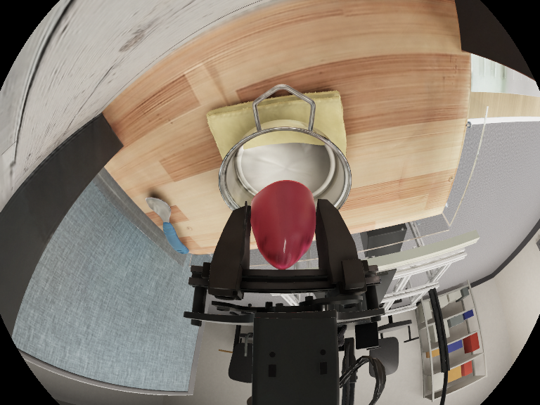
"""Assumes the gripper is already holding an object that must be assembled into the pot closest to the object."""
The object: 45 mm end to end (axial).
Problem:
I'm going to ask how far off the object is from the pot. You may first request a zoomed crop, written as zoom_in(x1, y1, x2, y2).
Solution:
zoom_in(170, 60, 410, 300)
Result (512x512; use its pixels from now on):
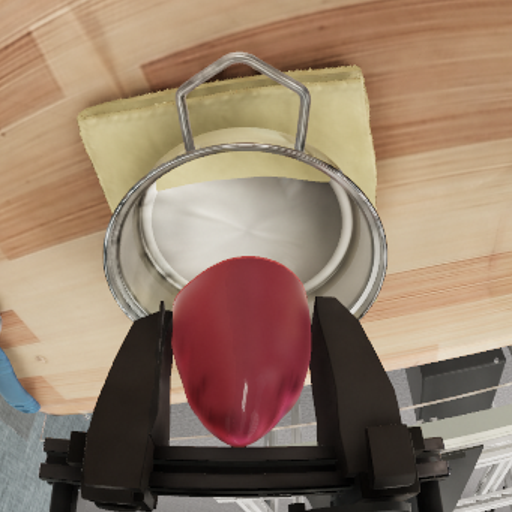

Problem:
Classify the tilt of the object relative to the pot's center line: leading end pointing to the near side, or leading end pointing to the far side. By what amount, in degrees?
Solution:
7 degrees to the near side

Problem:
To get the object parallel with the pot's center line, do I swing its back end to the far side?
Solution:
No

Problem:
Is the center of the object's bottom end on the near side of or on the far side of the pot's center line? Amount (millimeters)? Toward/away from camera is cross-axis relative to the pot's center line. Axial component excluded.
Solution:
7.5 mm to the near side

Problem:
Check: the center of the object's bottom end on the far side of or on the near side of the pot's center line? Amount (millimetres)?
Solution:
7.5 mm to the near side

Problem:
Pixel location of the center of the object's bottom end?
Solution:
(242, 305)

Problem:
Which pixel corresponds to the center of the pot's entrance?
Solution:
(243, 277)

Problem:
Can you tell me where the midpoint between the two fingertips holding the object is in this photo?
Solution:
(241, 329)

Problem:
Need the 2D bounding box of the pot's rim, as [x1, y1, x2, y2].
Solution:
[107, 147, 382, 361]

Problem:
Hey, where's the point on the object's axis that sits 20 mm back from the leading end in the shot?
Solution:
(244, 363)

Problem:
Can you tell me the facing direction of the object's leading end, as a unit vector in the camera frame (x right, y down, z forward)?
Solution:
[0.01, -0.80, 0.60]

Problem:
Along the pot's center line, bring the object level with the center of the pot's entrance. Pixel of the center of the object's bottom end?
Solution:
(243, 261)
